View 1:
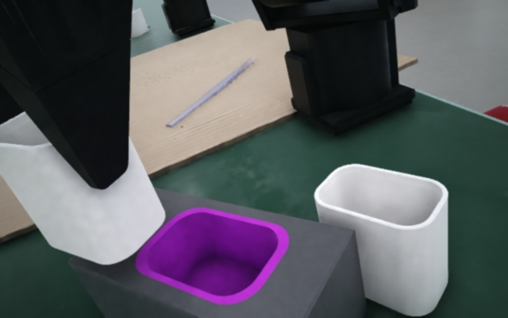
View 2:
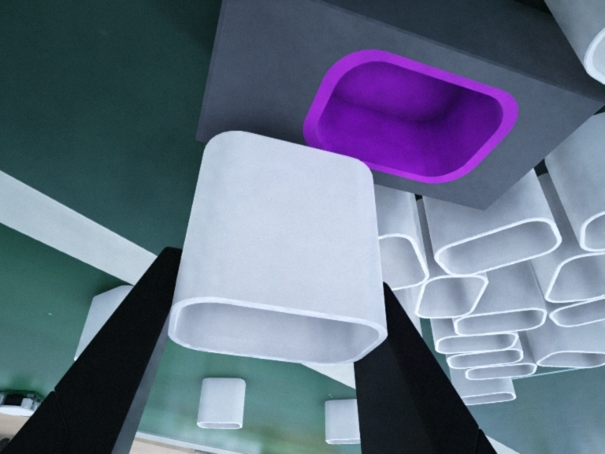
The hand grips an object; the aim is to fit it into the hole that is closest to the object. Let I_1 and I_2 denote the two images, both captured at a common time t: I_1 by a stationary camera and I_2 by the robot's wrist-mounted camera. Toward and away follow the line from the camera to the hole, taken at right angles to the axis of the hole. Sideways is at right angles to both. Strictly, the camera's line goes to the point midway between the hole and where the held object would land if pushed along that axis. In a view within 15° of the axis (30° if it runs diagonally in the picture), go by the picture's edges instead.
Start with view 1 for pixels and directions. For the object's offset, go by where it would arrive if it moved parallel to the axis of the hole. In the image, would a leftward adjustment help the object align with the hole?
No

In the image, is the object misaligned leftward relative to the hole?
Yes

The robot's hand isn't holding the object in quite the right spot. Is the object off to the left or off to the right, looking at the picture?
It's off to the left.

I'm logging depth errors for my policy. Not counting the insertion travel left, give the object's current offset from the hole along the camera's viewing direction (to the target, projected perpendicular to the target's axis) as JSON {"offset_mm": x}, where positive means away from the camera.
{"offset_mm": 17.6}

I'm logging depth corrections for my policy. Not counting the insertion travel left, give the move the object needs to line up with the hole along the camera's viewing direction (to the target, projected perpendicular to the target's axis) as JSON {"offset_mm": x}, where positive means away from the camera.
{"offset_mm": -17.6}

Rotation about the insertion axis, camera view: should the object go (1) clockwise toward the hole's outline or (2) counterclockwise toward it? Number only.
1

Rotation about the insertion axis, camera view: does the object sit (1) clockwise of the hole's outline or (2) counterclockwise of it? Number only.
2
